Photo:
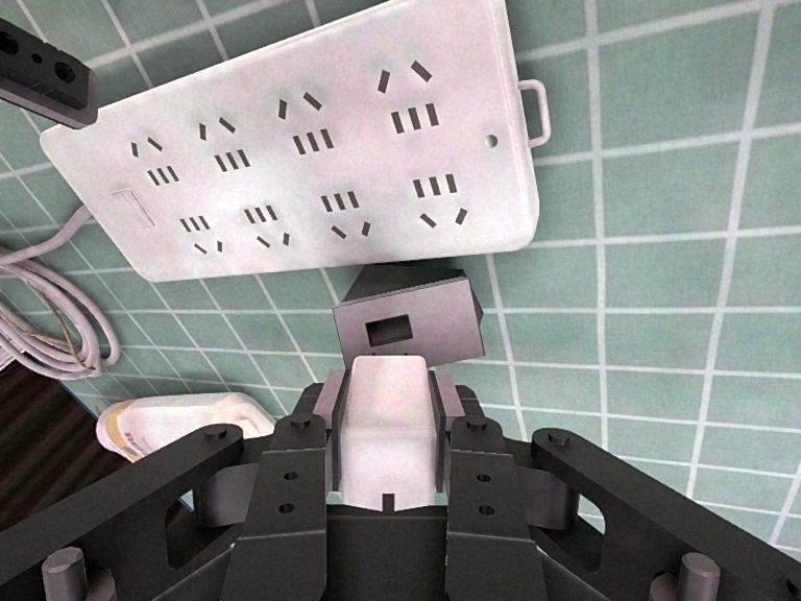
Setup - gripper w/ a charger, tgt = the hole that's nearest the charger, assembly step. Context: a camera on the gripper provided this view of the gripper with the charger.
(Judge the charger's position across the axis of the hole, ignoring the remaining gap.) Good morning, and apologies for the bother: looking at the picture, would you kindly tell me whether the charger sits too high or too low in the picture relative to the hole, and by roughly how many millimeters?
Too low, by 10 mm
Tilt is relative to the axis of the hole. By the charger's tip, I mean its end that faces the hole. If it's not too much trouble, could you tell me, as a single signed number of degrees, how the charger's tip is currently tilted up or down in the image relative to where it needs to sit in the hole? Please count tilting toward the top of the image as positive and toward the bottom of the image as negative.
+13.2°
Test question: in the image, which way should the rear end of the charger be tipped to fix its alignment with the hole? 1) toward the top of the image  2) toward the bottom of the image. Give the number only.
1
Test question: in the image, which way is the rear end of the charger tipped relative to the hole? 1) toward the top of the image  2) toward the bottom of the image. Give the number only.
2
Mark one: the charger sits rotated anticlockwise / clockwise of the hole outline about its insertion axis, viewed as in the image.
clockwise
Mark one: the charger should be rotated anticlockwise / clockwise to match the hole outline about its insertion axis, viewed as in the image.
anticlockwise
